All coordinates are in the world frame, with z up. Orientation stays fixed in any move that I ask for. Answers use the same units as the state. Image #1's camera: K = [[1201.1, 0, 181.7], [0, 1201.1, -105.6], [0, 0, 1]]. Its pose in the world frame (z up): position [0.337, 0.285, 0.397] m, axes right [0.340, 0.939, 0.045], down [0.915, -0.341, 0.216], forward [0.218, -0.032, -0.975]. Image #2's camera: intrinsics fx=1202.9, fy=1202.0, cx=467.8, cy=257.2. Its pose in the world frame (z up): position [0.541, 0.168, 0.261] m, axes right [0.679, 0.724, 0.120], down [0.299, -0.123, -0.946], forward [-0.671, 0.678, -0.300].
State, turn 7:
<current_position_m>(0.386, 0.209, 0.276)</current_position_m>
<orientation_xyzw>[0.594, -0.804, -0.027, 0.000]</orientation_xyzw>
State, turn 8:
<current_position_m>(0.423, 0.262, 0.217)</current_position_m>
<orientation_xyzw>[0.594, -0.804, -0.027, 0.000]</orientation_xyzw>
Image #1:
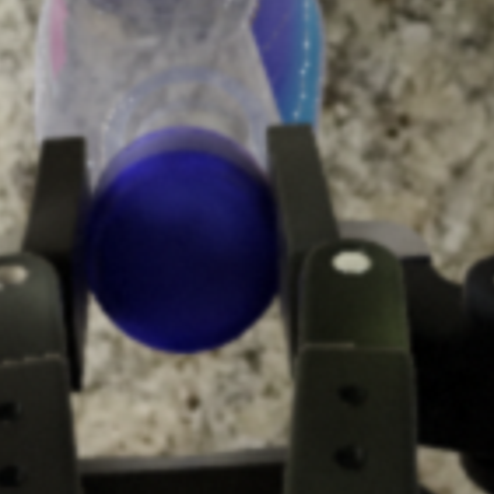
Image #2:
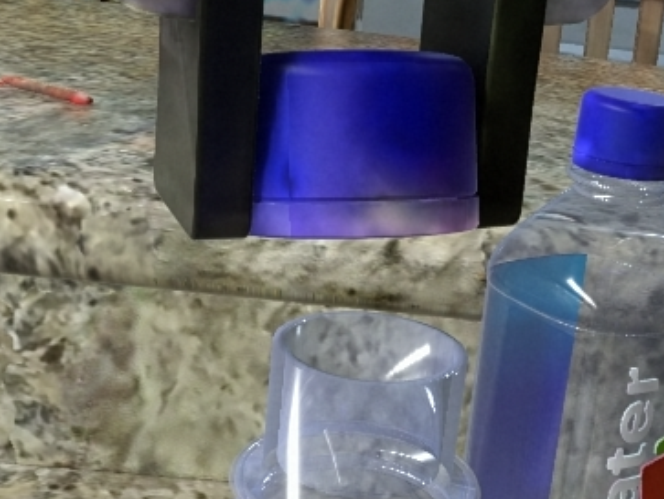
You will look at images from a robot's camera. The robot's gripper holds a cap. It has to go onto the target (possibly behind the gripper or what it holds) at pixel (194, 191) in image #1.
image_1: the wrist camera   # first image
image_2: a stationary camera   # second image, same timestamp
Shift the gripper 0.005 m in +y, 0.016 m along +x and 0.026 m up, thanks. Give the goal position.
(0.439, 0.267, 0.243)
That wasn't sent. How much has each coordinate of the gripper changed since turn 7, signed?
(0.037, 0.053, -0.059)
